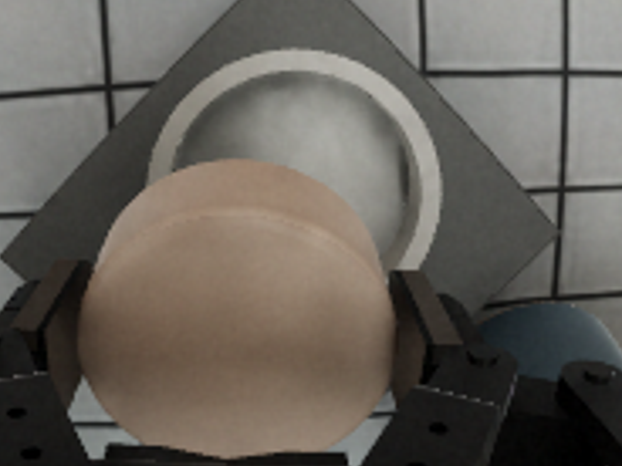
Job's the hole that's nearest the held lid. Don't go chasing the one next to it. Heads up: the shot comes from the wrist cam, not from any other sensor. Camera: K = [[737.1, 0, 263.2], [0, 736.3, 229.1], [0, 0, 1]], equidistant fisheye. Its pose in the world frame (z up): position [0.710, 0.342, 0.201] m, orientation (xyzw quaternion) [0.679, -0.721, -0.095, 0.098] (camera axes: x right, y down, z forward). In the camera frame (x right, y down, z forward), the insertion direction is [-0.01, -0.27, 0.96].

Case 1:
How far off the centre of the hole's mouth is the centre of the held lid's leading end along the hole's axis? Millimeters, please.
Can't tell exactly from nearly end-on: about 24 to 44 mm. A look from the side would settle it.

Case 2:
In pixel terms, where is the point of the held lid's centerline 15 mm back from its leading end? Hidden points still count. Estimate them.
(237,329)

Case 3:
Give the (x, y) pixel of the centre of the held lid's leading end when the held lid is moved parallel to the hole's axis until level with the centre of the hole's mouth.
(241,250)

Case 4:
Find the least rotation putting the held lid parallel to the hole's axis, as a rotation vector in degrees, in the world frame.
[1, 11, 0]

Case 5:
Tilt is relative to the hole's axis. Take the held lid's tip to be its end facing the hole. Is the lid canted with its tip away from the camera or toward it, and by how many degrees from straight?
Tip toward the camera, 11°

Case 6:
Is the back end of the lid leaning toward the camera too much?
No

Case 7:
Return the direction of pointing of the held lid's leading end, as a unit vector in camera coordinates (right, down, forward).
[0.00, -0.45, 0.89]

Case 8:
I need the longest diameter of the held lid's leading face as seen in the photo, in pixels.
282

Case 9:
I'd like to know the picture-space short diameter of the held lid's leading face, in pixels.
242

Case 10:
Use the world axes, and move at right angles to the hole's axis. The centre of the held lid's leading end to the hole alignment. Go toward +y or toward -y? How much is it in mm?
15 mm -y

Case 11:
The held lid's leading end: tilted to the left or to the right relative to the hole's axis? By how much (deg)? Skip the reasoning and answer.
1 deg right

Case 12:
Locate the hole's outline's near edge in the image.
(287,70)

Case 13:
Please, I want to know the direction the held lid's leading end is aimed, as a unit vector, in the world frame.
[0.19, -0.02, -0.98]

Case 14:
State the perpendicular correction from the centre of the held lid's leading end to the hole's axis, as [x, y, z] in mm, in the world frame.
[13.0, -14.8, 0.0]

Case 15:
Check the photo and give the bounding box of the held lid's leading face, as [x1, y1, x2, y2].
[99, 158, 380, 401]

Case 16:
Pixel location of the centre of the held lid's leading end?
(239,291)

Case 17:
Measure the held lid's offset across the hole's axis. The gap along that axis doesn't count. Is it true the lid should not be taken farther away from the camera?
Yes

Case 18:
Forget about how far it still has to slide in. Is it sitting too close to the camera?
No

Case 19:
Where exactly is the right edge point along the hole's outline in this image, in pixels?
(421,190)
